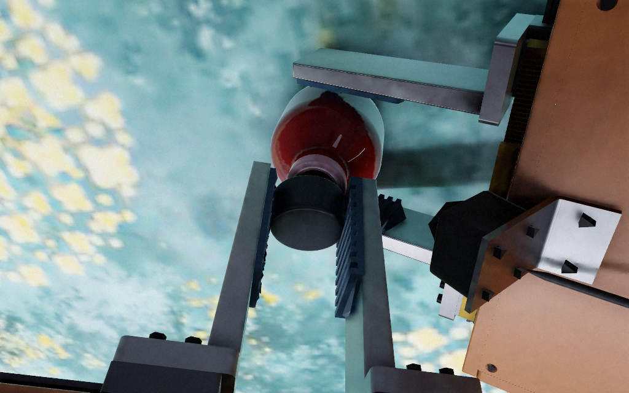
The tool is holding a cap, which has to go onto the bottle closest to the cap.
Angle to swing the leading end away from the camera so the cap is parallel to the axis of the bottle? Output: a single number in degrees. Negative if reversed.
14
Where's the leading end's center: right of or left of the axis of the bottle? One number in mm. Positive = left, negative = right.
1.1
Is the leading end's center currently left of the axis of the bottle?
yes
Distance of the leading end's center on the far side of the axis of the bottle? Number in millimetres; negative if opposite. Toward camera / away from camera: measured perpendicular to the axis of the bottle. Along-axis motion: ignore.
2.7
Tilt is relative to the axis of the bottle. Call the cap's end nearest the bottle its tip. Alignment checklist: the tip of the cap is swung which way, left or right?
left
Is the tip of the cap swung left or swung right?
It's swung left.
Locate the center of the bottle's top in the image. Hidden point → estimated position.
(315, 188)
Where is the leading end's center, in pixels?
(308, 200)
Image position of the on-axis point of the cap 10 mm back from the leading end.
(307, 221)
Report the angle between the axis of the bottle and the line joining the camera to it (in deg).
33 degrees
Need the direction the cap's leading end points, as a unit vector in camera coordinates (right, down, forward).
[0.05, -0.75, 0.66]
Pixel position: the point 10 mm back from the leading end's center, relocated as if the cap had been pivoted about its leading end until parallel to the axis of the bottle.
(304, 215)
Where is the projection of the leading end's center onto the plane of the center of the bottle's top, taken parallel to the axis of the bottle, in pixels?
(310, 193)
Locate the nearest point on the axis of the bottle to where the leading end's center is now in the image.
(313, 194)
